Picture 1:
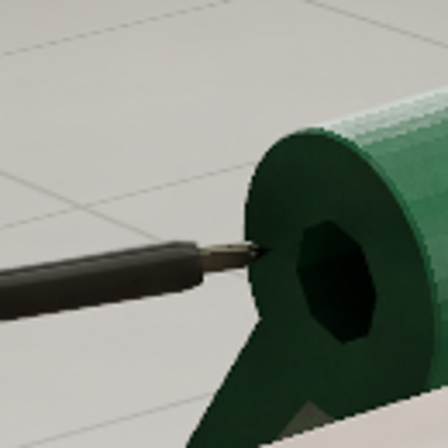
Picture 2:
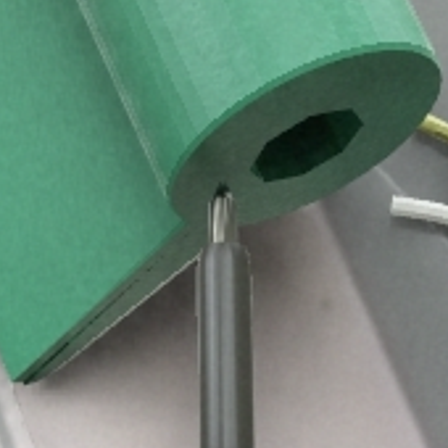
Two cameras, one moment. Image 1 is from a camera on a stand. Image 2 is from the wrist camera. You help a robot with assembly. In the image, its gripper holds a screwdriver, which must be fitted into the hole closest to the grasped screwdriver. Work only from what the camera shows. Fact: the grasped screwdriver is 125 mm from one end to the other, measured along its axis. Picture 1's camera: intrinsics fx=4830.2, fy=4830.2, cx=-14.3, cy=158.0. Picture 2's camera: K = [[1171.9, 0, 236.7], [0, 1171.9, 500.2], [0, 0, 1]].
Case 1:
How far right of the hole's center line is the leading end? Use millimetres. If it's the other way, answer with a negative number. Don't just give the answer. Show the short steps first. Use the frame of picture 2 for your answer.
Leading end at (222, 177), hole at (306, 146)
Gap along the axis ≈ 0.4 mm
Pushed straight in, it lands at (221, 174)
Its miss has a component of 88.9 px left
Scale that way ≈ 9.64 px/mm
Offset = 88.9 / 9.64 = 9.2 mm
Answer: -9.2
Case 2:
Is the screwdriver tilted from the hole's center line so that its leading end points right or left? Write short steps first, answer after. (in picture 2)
Leading end at (222, 177)
20 mm back along its center line: (225, 363)
If it were straight, that would be at (300, 347)
The difference has a component of 73.8 px left
At about 9.91 px/mm, that's 73.8 / 9.91 = 7.4 mm
Its tail end leans asin(7.4 / 20) = 22° that way, so its leading end points right
Answer: right
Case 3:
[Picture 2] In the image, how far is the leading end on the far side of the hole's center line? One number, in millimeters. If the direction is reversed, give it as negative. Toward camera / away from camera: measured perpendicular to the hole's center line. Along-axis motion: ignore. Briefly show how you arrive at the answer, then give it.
Picture 2: leading end at (222, 177), hole at (306, 146)
Picture 1: leading end at (273, 249), hole at (336, 281)
Let g be the gap along the axis, d the offset away from picture 2's camera, and s the offset to the right in picture 2
s ≈ -9.2 mm
In picture 2 it looks -1.2 mm out along the axis: 0.92 g + 0.39 d + 0.02 s = -1.2
In picture 1 it looks -5.1 mm across the axis (down is positive): 0.99 d + 0.16 s = -5.1
Solving: g = 0.4 mm, d = -3.7 mm
Answer: -3.7
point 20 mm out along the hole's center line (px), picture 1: (176, 332)
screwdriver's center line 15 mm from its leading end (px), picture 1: (131, 272)
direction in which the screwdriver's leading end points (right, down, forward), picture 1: [0.97, -0.16, 0.17]
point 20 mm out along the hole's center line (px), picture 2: (385, 312)
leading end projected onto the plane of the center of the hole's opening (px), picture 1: (276, 248)
